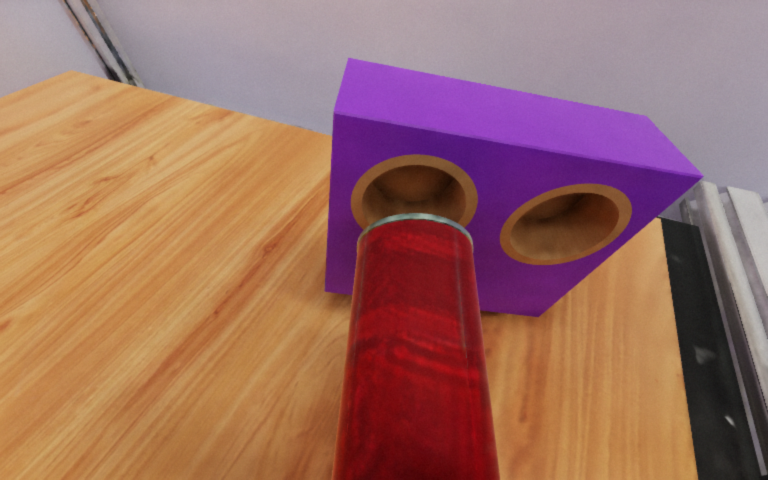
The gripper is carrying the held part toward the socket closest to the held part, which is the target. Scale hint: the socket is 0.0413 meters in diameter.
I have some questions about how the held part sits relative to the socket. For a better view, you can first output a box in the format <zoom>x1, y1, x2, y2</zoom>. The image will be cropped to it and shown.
<zoom>220, 10, 690, 480</zoom>
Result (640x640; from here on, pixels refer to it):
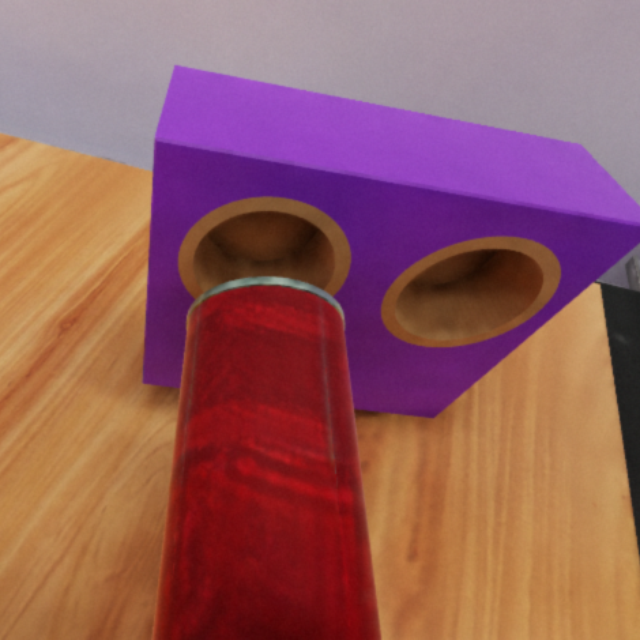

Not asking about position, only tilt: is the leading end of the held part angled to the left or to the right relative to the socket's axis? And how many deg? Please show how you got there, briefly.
Leading end at (264, 324)
50 mm back along its center line: (264, 538)
If it were straight, that would be at (270, 532)
The difference has a component of 6.1 px to the left
At about 5.25 px/mm, that's 6.1 / 5.25 = 1.2 mm
Its rear end leans asin(1.2 / 50) = 1° that way, so its leading end points to the right
Answer: 1° right

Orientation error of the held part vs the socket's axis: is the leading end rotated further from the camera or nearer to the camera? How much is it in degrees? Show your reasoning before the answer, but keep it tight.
Leading end at (264, 324)
50 mm back along its center line: (264, 538)
If it were straight, that would be at (270, 532)
The difference has a component of 7.6 px further from the camera
At about 1.37 px/mm, that's 7.6 / 1.37 = 5.5 mm
Its rear end leans asin(5.5 / 50) = 6° that way, so its leading end points nearer to the camera
Answer: 6° nearer

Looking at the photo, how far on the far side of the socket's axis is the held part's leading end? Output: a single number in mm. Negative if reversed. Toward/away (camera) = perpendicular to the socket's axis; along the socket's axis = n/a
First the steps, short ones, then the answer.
Leading end at (264, 324), socket at (263, 269)
Gap along the axis ≈ 21.2 mm
Pushed straight in, it lands at (262, 267)
Its miss has a component of 1.7 px nearer to the camera
Scale that way ≈ 2.48 px/mm
Offset = 1.7 / 2.48 = 0.7 mm
Answer: -0.7

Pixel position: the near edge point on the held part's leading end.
(262, 275)

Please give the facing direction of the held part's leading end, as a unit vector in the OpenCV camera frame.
[0.05, -0.83, 0.56]
